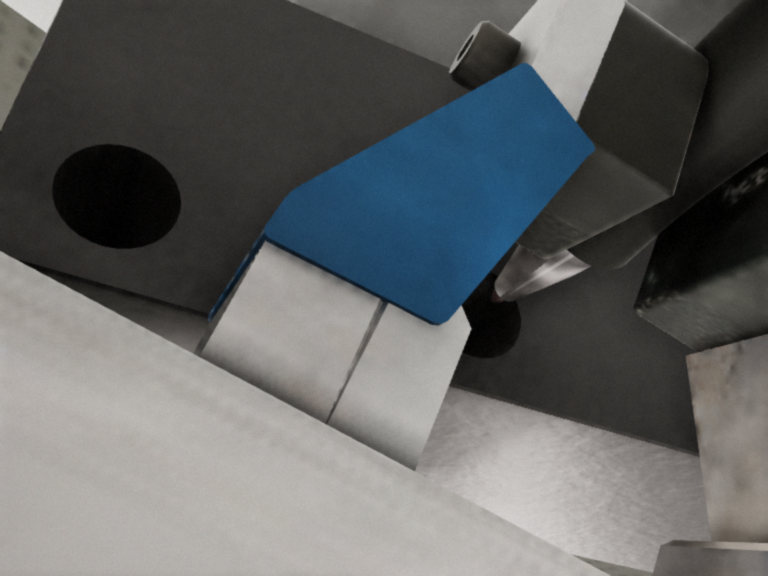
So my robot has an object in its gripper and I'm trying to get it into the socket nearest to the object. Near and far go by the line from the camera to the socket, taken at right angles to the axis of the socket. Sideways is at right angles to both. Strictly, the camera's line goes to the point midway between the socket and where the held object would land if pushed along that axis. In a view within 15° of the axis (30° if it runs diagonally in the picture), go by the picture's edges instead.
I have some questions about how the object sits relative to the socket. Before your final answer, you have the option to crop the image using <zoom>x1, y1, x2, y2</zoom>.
<zoom>390, 190, 620, 420</zoom>
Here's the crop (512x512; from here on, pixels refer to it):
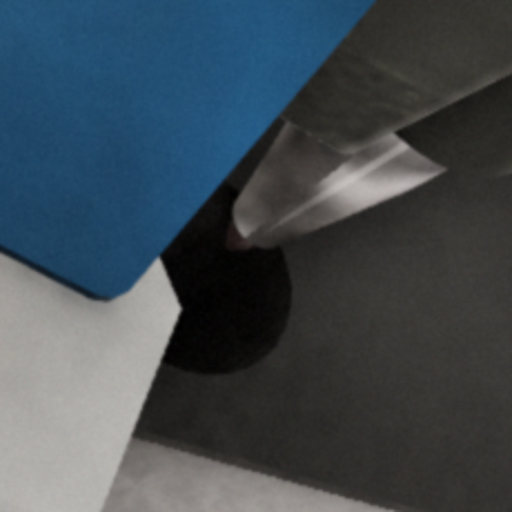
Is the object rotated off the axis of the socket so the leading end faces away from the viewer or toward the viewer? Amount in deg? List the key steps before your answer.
Leading end at (229, 245)
10 mm back along its center line: (332, 160)
If it were straight, that would be at (326, 164)
The difference has a component of 7.6 px away from the viewer
At about 13.35 px/mm, that's 7.6 / 13.35 = 0.6 mm
Its back end leans asin(0.6 / 10) = 3° that way, so its leading end points toward the viewer
Final answer: 3° toward
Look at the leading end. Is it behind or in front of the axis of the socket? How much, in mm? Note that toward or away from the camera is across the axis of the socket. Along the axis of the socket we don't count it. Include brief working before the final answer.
Leading end at (229, 245), socket at (189, 264)
Gap along the axis ≈ 0.3 mm
Pushed straight in, it lands at (226, 248)
Its miss has a component of 38.7 px away from the viewer
Scale that way ≈ 13.28 px/mm
Offset = 38.7 / 13.28 = 2.9 mm
Final answer: 2.9 mm behind
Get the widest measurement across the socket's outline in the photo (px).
239
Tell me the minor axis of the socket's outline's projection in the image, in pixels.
180
